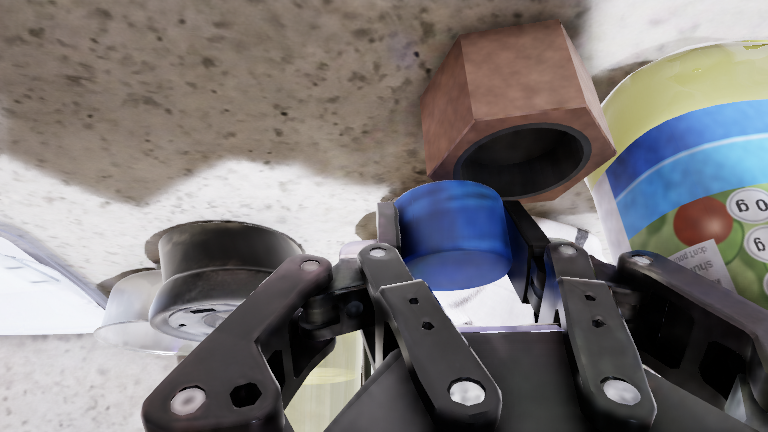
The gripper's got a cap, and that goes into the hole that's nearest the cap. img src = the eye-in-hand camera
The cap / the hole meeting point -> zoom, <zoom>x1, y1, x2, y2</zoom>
<zoom>290, 50, 670, 430</zoom>
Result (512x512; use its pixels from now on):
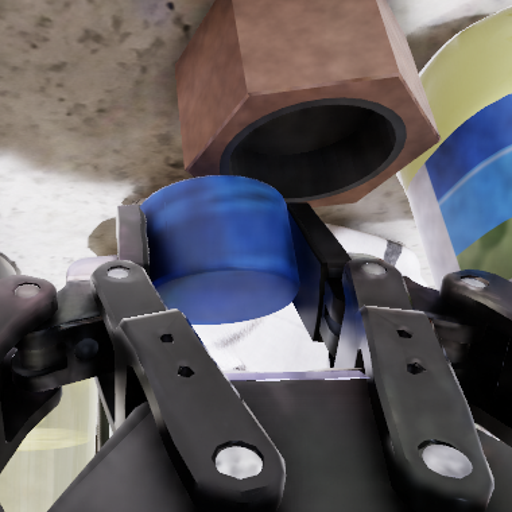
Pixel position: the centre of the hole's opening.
(310, 157)
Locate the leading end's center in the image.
(209, 213)
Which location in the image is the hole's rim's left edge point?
(228, 171)
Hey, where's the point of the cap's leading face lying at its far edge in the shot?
(219, 244)
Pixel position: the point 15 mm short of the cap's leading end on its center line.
(214, 261)
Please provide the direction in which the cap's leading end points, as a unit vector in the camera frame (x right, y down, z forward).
[-0.02, -0.88, 0.47]
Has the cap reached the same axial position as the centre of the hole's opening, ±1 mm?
No
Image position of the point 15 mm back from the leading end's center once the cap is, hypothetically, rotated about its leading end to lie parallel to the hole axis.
(215, 261)
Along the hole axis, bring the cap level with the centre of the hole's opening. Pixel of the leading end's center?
(207, 190)
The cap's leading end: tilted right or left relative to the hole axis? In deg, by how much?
Right, 0.7°
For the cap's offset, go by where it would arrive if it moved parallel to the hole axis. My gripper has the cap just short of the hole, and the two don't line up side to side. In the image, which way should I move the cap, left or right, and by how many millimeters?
Right, 29 mm
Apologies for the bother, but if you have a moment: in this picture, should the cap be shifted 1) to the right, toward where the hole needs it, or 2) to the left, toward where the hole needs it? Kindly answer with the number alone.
1
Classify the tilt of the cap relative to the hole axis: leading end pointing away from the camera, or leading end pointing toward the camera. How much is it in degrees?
Toward, 0.2°
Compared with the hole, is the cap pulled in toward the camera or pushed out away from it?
Pushed out
